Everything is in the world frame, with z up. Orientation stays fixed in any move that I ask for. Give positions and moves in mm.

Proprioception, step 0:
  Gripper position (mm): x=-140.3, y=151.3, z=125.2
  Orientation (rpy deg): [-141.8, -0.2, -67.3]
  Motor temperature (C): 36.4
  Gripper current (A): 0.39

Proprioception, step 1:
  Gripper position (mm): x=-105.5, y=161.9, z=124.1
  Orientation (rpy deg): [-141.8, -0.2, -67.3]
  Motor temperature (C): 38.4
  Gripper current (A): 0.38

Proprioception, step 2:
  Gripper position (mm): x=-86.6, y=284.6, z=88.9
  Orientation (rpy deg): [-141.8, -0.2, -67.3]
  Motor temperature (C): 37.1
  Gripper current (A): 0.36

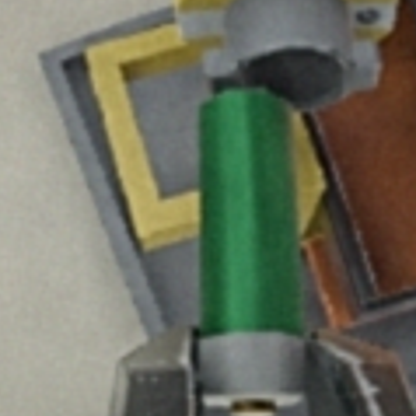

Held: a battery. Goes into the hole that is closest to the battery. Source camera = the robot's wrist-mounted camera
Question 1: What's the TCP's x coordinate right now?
-86.6
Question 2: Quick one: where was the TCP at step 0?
x=-140.3, y=151.3, z=125.2
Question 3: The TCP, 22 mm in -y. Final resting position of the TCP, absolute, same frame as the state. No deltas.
x=-86.6, y=262.6, z=88.9
